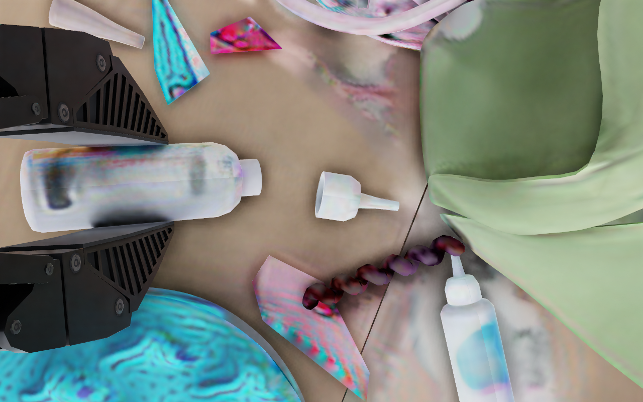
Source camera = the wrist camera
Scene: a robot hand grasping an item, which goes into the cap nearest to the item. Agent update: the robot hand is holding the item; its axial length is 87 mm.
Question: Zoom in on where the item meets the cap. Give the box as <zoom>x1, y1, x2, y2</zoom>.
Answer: <zoom>80, 0, 390, 310</zoom>
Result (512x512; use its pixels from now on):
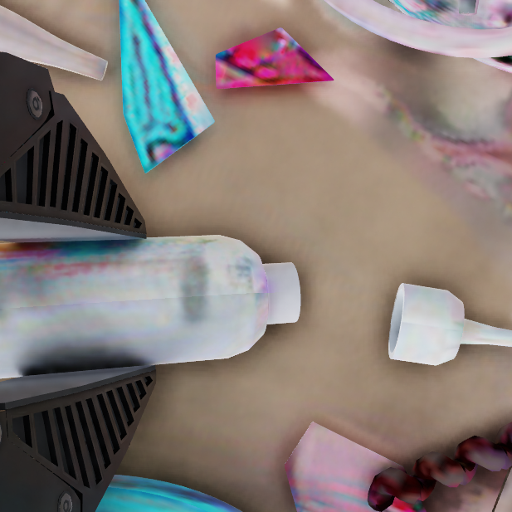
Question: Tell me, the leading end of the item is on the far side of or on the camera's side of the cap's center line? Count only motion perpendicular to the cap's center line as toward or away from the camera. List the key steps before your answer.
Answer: Leading end at (292, 292), cap at (396, 320)
Gap along the axis ≈ 27.3 mm
Pushed straight in, it lands at (395, 308)
Its miss has a component of 2.4 px away from the camera
Scale that way ≈ 0.55 px/mm
Offset = 2.4 / 0.55 = 4.4 mm
Answer: Far side
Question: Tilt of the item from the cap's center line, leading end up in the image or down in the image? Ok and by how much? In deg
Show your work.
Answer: Leading end at (292, 292)
50 mm back along its center line: (87, 305)
If it were straight, that would be at (93, 261)
The difference has a component of 43.7 px down in the image
At about 4.1 px/mm, that's 43.7 / 4.1 = 10.7 mm
Its rear end leans asin(10.7 / 50) = 12° that way, so its leading end points up in the image
Answer: Up, 12°
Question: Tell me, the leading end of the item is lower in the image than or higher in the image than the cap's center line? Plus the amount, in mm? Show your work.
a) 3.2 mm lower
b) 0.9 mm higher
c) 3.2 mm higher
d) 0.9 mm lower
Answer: Leading end at (292, 292), cap at (396, 320)
Gap along the axis ≈ 27.3 mm
Pushed straight in, it lands at (395, 308)
Its miss has a component of 12.3 px up in the image
Scale that way ≈ 3.83 px/mm
Offset = 12.3 / 3.83 = 3.2 mm
Answer: c
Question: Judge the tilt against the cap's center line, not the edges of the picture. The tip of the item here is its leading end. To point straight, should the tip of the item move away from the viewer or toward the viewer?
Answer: toward
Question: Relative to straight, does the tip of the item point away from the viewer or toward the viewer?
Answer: away
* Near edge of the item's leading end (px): (300, 291)
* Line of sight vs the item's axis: 76°
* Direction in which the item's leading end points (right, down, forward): [0.93, -0.08, 0.36]
